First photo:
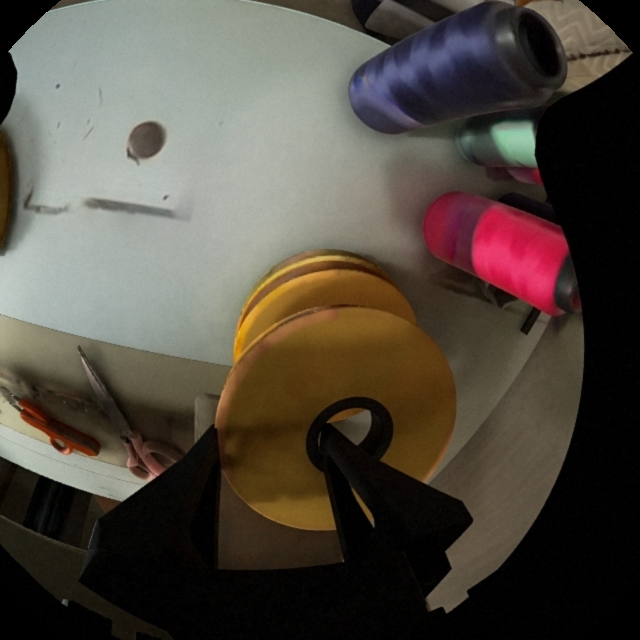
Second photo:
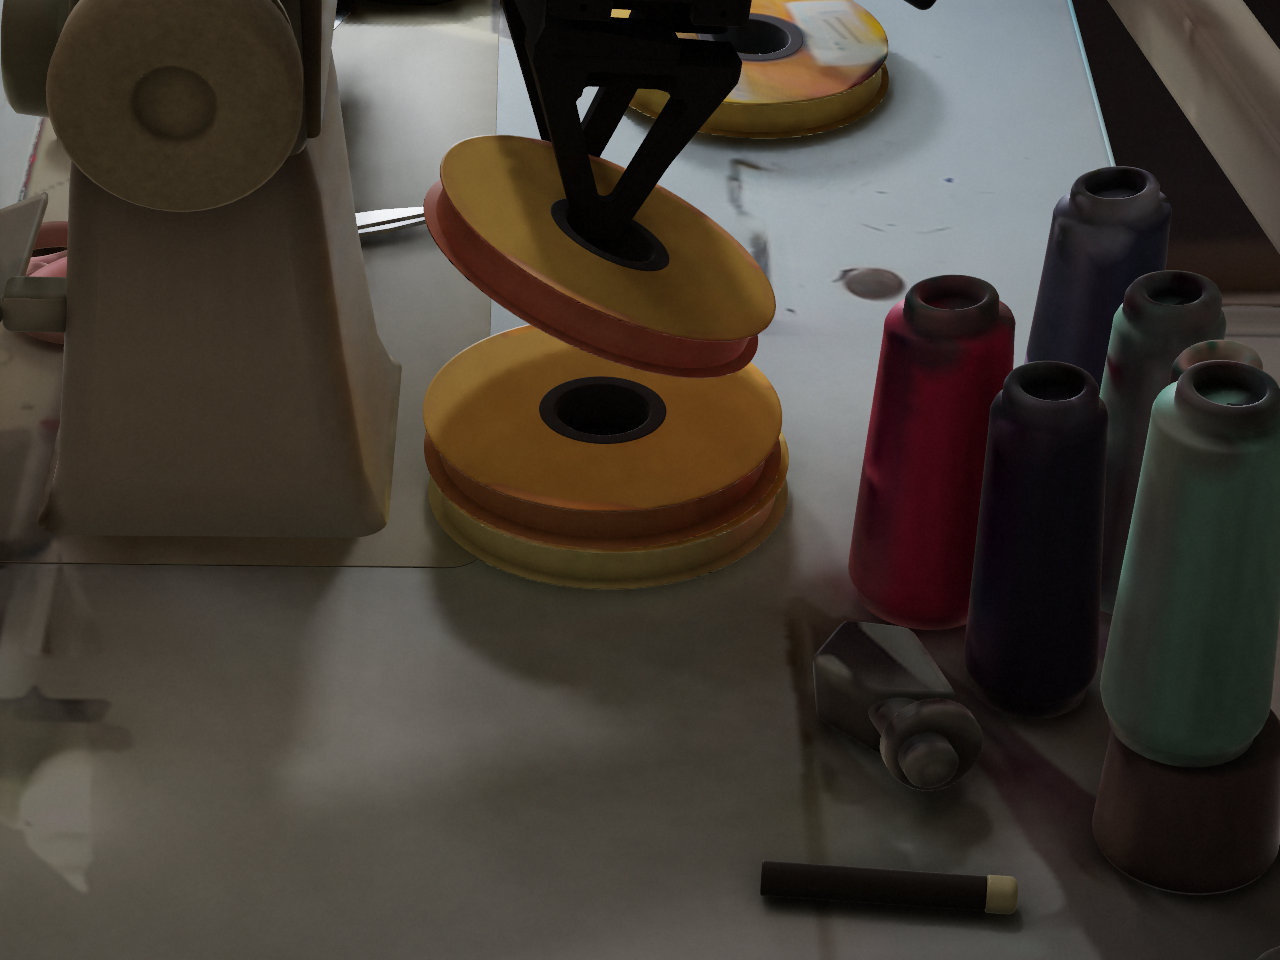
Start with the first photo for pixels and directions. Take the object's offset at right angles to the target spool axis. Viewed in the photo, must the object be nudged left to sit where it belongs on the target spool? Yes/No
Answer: No
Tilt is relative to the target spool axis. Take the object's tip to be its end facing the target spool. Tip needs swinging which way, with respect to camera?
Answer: Toward the camera.
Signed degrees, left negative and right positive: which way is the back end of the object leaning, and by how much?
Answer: +9.2°
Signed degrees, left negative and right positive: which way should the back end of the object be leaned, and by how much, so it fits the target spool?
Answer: -9.2°
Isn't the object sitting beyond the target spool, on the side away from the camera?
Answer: Yes
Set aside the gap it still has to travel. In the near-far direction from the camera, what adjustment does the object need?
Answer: Move it nearer the camera.
